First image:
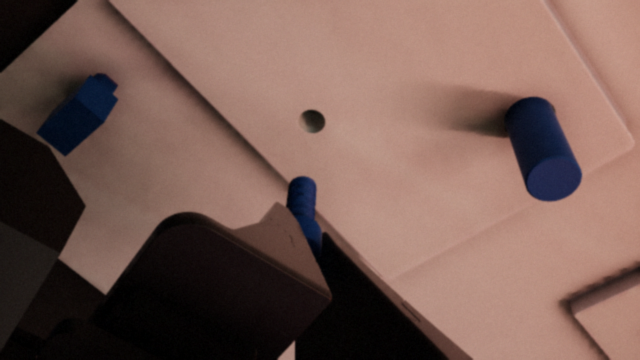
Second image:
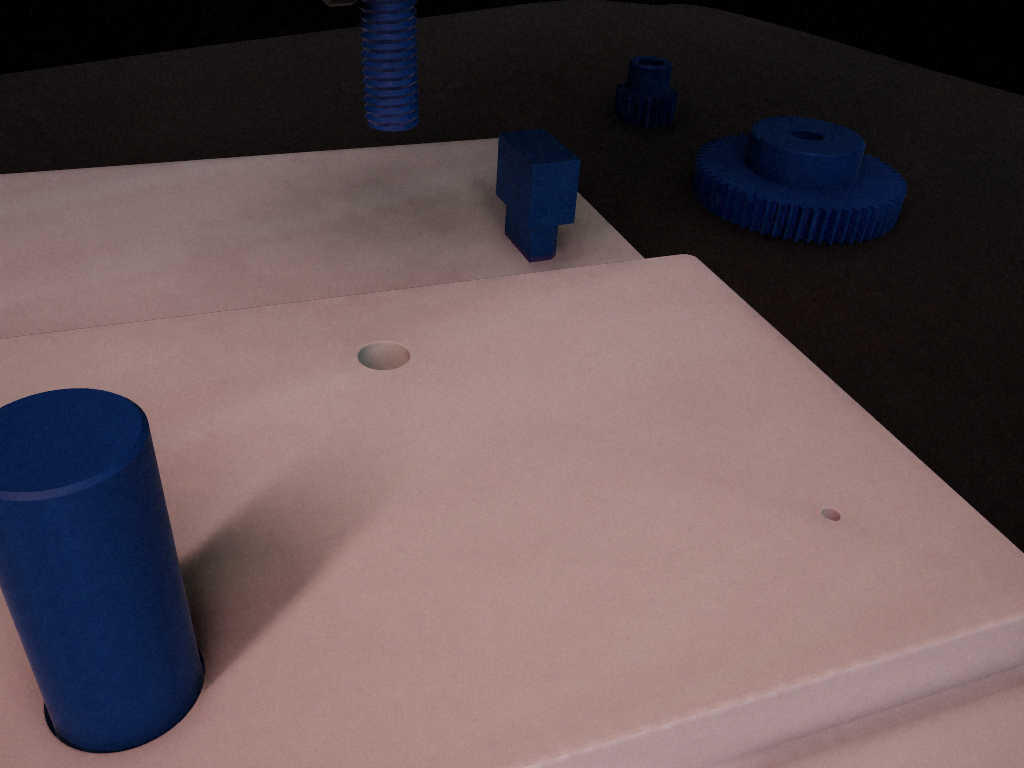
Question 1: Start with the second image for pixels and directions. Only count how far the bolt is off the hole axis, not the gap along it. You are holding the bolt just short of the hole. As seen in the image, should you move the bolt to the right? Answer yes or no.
No

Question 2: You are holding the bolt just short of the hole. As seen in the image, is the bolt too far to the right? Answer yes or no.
Yes

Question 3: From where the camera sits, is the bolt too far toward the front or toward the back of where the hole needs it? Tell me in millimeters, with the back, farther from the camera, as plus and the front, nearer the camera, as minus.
-1.1 mm

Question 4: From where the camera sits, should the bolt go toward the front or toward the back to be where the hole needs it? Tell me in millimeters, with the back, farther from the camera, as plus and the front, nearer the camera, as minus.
+1.1 mm

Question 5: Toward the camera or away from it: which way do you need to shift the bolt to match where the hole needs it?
Away
